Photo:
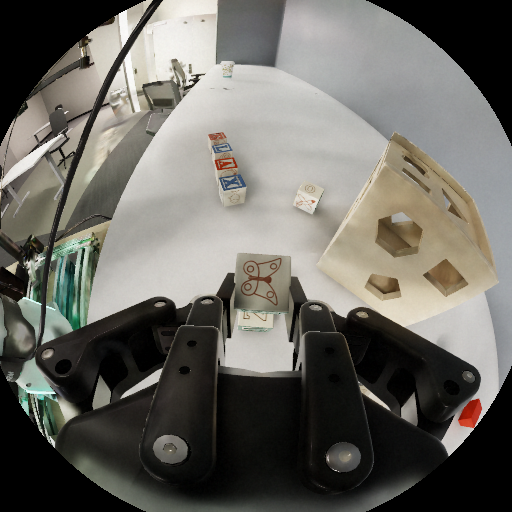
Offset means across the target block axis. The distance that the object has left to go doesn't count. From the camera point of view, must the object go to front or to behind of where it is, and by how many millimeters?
To front, 3.9 mm
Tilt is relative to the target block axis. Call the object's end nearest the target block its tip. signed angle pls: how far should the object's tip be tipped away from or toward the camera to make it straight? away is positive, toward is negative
-11°
